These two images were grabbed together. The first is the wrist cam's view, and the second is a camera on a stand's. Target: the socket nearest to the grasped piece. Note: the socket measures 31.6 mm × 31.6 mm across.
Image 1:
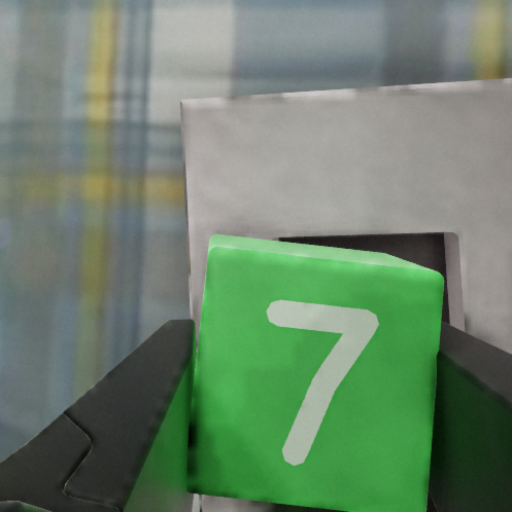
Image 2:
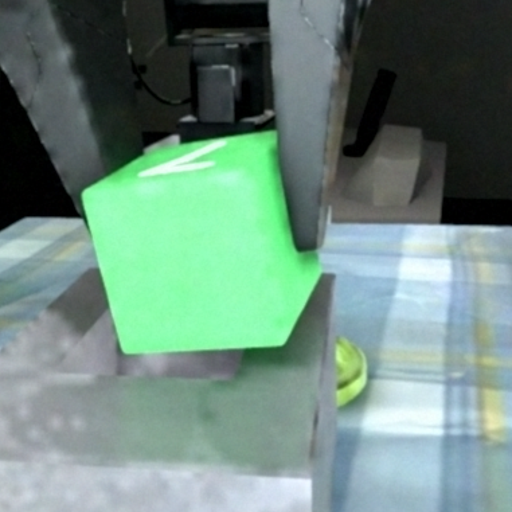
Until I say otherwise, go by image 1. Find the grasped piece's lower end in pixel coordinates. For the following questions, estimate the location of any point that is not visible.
(290, 334)

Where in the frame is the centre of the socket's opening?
(367, 328)

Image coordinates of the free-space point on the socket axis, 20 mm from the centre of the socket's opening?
(372, 362)

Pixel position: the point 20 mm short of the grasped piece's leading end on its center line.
(306, 363)

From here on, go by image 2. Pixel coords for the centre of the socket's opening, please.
(165, 337)

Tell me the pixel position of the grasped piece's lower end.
(228, 312)

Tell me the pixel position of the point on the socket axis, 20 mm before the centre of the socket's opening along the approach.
(160, 235)

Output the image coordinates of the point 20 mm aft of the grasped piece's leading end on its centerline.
(205, 210)

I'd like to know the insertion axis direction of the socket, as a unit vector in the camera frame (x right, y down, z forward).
[0.02, 0.98, 0.18]

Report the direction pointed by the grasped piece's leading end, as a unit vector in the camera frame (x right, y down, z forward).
[0.20, 0.96, 0.19]

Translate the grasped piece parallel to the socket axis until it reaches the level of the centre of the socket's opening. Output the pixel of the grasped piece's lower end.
(229, 341)

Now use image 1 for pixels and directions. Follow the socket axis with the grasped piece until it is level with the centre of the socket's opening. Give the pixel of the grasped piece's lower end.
(292, 326)

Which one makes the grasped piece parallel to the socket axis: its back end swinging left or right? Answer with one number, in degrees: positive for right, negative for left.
-10

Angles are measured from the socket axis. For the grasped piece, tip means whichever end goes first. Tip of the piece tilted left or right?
Left

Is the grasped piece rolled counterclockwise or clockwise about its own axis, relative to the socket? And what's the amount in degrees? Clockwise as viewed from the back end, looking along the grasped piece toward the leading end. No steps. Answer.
9° clockwise

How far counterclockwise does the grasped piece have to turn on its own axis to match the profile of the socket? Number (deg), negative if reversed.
9

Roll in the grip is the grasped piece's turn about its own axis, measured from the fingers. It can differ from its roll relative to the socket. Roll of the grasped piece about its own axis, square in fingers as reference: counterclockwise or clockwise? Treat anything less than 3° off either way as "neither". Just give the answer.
Clockwise

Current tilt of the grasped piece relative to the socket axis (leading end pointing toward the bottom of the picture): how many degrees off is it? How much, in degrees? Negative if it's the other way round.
3

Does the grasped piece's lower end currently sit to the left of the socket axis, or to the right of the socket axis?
Left

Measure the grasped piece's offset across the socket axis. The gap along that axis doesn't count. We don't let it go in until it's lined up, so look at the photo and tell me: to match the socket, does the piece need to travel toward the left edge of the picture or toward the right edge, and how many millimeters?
Toward the right edge, 13 mm

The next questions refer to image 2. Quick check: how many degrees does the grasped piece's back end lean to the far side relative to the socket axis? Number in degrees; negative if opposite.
0
